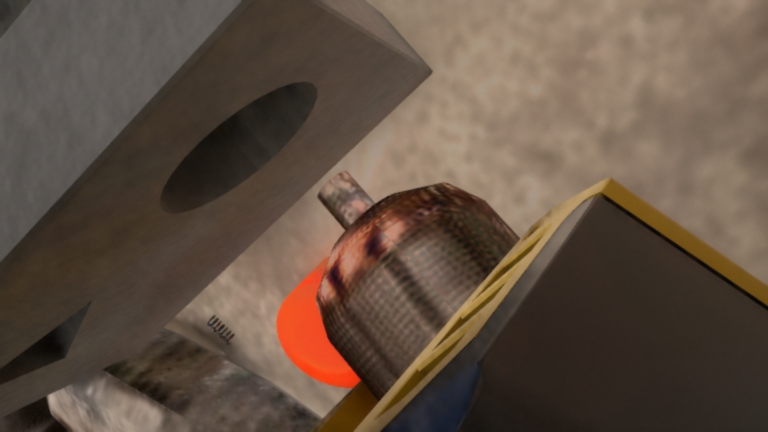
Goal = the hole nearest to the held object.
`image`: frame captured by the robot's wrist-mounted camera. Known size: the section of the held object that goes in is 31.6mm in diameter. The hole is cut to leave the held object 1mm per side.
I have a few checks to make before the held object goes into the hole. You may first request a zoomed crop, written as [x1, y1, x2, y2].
[110, 0, 540, 430]
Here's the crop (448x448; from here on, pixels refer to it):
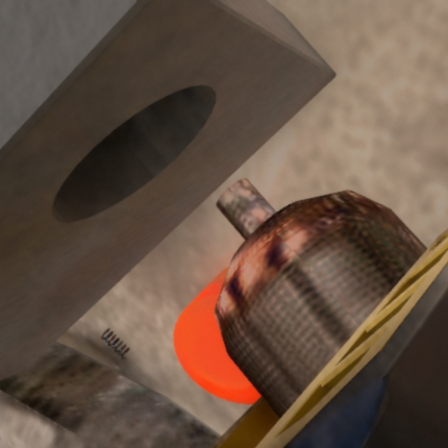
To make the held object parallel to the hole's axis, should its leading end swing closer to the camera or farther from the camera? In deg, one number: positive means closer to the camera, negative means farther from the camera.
6
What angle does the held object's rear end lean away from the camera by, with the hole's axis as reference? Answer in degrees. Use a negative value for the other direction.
-6
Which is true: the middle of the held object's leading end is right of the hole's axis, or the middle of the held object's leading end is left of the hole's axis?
Right
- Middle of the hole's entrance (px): (137, 156)
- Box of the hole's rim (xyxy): [52, 85, 216, 222]
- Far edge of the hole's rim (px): (157, 174)
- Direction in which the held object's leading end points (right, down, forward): [-0.64, -0.74, 0.20]
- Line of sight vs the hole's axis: 73 degrees
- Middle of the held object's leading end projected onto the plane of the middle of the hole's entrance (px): (175, 125)
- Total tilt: 6 degrees
